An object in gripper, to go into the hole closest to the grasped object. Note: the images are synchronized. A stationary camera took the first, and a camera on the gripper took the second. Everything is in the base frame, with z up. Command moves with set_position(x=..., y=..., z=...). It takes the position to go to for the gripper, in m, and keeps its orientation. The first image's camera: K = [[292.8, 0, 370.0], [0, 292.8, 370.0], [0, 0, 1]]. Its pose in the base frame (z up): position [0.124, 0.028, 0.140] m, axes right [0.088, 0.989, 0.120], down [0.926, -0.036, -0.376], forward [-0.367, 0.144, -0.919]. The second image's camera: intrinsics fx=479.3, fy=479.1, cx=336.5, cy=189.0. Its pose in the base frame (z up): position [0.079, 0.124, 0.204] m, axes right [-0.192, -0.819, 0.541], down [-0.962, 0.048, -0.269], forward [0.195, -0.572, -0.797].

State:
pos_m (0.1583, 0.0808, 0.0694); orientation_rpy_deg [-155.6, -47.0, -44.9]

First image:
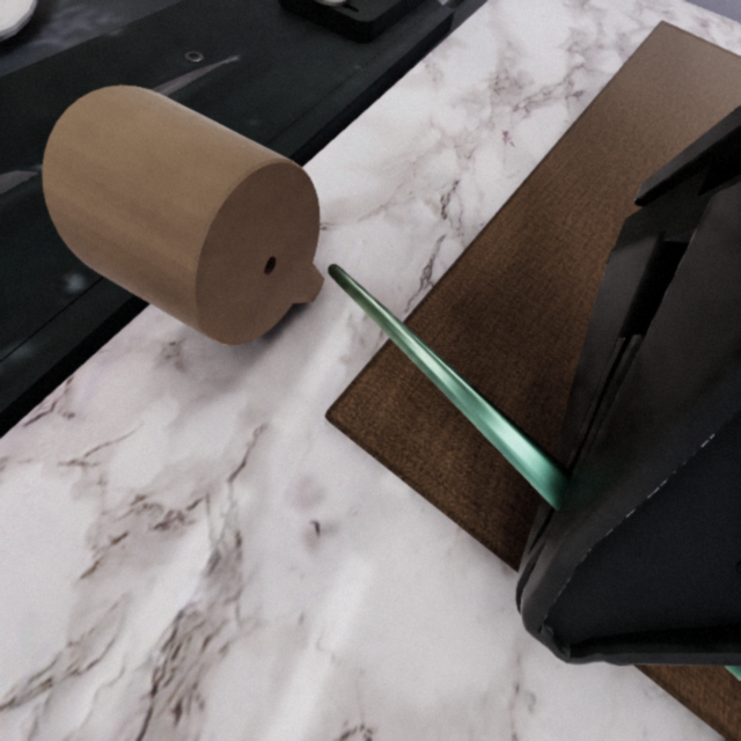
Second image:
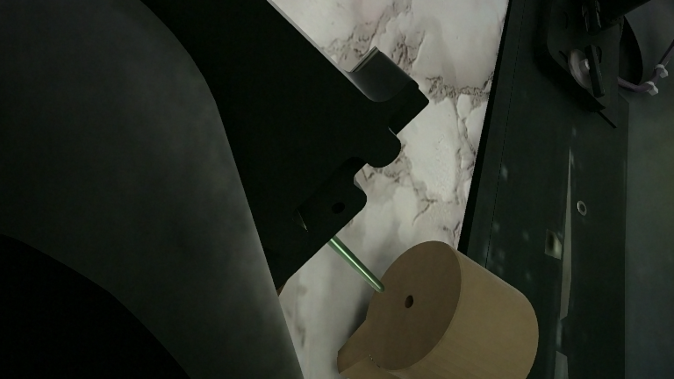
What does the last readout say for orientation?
[-155.6, -47.0, -44.9]
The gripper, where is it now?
(0.1583, 0.0808, 0.0694)
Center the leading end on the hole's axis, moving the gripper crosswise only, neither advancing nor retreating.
set_position(x=0.1614, y=0.0787, z=0.0631)
